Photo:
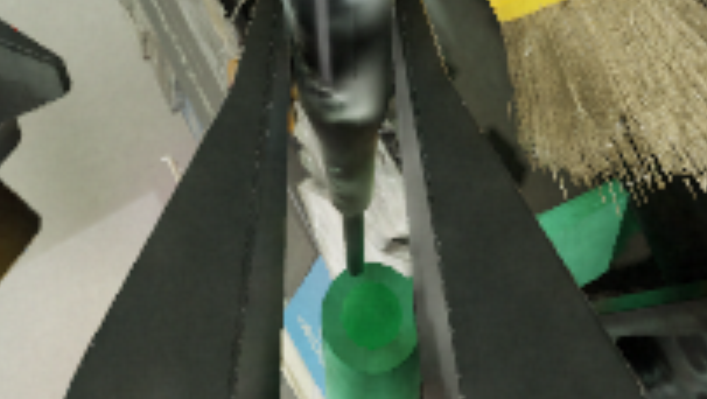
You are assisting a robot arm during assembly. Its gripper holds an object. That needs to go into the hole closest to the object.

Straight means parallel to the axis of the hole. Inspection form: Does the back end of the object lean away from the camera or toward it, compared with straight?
The back end leans 5° away from the camera.
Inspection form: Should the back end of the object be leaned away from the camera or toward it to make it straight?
The back end should be leaned 5° toward the camera.
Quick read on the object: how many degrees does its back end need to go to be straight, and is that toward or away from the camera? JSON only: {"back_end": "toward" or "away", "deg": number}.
{"back_end": "toward", "deg": 5}
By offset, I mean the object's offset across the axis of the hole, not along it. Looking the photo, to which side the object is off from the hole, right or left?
Left
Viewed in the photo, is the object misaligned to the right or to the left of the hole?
Left
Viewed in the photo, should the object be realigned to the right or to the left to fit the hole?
Right
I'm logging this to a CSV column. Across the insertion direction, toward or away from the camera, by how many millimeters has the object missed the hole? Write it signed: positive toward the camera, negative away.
-7.9
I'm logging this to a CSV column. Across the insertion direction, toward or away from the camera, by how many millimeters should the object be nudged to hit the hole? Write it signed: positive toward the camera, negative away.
7.9
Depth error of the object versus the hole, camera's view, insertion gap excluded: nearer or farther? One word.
farther
